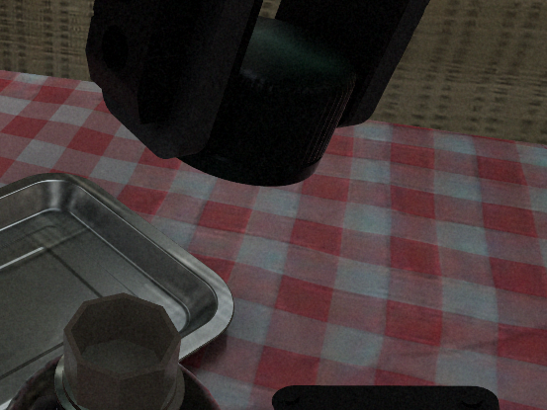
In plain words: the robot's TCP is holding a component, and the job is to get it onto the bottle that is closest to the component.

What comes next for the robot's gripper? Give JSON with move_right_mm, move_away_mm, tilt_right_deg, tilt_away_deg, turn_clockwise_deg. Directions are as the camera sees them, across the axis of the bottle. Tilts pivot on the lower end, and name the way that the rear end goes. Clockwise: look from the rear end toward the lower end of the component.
{"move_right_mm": -16.5, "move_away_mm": -6.2, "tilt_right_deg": -10, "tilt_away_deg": -2, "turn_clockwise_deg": 0}
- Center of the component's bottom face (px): (231, 137)
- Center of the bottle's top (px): (121, 333)
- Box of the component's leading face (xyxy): [147, 96, 317, 187]
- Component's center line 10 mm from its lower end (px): (250, 85)
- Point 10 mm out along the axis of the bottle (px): (123, 298)
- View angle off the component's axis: 63 degrees
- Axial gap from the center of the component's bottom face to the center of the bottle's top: 46 mm
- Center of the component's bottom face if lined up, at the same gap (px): (132, 148)
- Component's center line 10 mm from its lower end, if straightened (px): (240, 85)
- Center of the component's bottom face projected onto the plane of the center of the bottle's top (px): (202, 322)
